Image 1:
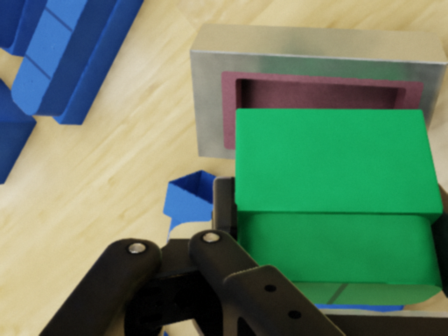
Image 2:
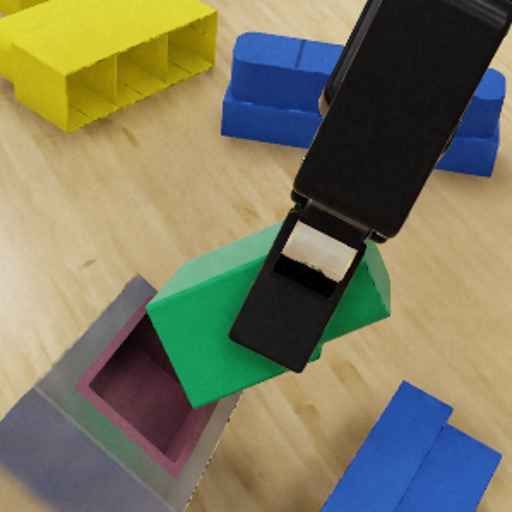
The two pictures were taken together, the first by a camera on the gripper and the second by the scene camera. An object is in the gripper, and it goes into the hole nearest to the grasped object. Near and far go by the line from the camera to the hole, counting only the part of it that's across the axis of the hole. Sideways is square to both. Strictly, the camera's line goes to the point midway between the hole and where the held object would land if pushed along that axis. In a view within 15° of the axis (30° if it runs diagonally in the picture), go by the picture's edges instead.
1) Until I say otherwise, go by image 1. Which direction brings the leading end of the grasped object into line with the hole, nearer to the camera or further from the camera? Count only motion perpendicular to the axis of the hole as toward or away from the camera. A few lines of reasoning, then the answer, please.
Image 1: leading end at (321, 133), hole at (315, 118)
Image 2: leading end at (188, 330), hole at (162, 378)
Let g be the gap along the axis, d the offset away from image 1's camera, and s the offset to the right in image 1
s ≈ 2.7 mm
In image 1 it looks 5.3 mm out along the axis: 0.55 g + 0.84 d - 0.01 s = 5.3
In image 2 it looks 15.3 mm out along the axis: 0.88 g + 0.07 d + 0.46 s = 15.3
Solving: g = 16.3 mm, d = -4.3 mm
=> Further
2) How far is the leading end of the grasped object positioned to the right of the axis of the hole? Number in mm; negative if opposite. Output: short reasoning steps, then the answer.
Leading end at (321, 133), hole at (315, 118)
Gap along the axis ≈ 16.2 mm
Pushed straight in, it lands at (322, 109)
Its miss has a component of 7.0 px to the right
Scale that way ≈ 2.58 px/mm
Offset = 7.0 / 2.58 = 2.7 mm
=> 2.7
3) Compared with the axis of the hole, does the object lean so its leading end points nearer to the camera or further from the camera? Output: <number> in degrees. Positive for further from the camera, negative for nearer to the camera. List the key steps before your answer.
Leading end at (321, 133)
50 mm back along its center line: (333, 267)
If it were straight, that would be at (318, 233)
The difference has a component of 43.2 px further from the camera
At about 2.22 px/mm, that's 43.2 / 2.22 = 19.5 mm
Its rear end leans asin(19.5 / 50) = 23° that way, so its leading end points nearer to the camera
=> -23
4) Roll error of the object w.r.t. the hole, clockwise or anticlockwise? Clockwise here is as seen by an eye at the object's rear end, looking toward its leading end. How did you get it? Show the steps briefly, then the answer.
Across its leading end, its midline runs from (235, 132) to (408, 134)
Matched to the hole, that would run from (235, 135) to (409, 131)
So it's rolled about 3° clockwise
=> Clockwise
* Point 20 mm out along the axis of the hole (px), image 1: (313, 148)
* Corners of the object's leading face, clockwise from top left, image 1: (235, 108), (423, 109), (395, 155), (235, 153)
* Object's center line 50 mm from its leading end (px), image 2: (344, 265)
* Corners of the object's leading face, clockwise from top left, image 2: (184, 262), (224, 349), (193, 411), (144, 307)
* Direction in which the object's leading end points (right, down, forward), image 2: [-0.91, 0.38, 0.16]
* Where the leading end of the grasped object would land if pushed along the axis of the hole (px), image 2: (153, 365)
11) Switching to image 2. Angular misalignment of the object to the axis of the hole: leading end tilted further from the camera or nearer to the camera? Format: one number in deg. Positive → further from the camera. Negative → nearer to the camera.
-10
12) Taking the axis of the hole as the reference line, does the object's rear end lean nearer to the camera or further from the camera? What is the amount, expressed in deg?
Further, 10 degrees
